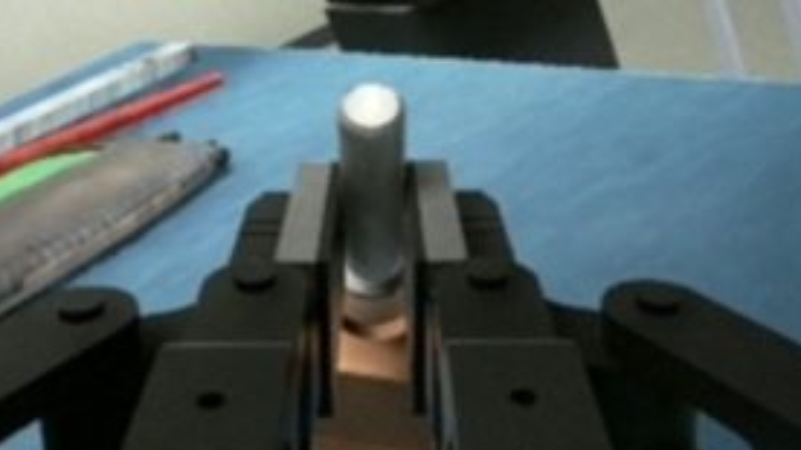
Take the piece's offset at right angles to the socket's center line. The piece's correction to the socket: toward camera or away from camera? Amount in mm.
Away from camera, 2 mm.
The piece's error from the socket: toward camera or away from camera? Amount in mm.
Toward camera, 2 mm.
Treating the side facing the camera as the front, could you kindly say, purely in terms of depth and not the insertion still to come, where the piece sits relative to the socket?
In front of it
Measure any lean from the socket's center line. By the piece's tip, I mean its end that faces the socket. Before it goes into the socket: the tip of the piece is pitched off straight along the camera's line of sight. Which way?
Away from the lens
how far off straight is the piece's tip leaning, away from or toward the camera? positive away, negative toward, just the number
+11.9°
